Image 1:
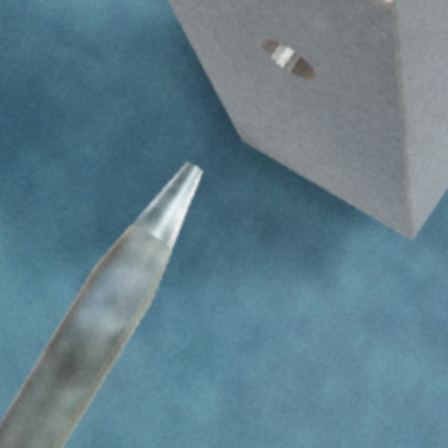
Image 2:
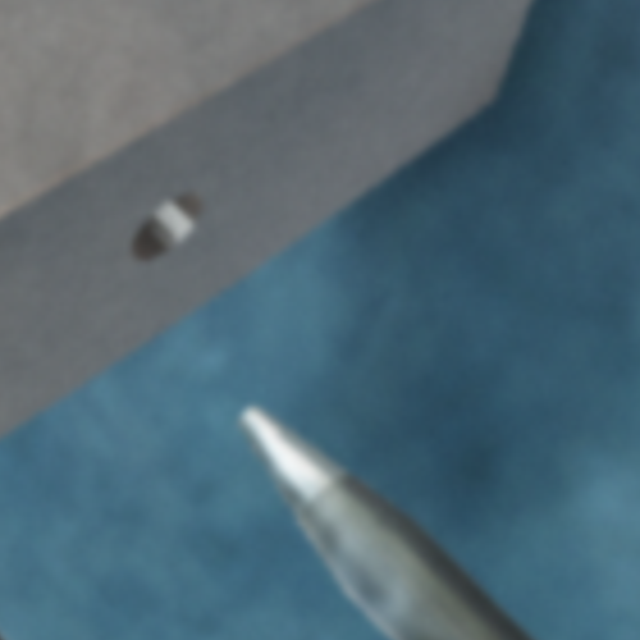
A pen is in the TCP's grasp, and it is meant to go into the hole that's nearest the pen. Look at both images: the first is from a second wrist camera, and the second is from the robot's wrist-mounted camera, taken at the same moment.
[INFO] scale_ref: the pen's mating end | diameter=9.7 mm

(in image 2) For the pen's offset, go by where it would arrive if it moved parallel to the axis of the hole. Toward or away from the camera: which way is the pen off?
Toward the camera
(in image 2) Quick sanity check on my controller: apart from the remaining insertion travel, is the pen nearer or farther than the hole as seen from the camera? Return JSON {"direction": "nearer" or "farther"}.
{"direction": "nearer"}
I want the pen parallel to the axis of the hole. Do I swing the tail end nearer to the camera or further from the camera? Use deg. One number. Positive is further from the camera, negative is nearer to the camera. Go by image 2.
+6
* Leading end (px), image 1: (194, 167)
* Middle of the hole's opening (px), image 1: (288, 60)
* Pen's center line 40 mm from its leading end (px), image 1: (51, 403)
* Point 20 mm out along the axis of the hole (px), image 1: (218, 159)
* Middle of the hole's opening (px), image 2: (167, 227)
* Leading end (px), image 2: (248, 415)
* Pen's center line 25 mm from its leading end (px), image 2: (409, 585)
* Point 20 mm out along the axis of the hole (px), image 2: (279, 345)
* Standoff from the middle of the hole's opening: 24.6 mm
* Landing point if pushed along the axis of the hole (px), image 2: (107, 260)
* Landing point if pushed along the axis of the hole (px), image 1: (286, 38)
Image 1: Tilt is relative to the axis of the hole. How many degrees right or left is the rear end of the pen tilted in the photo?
4° right.
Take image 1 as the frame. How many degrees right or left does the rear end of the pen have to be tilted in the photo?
4° left.
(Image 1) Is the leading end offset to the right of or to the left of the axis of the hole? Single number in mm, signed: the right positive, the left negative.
-2.4
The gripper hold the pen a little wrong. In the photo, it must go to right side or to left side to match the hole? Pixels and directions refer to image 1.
Right side
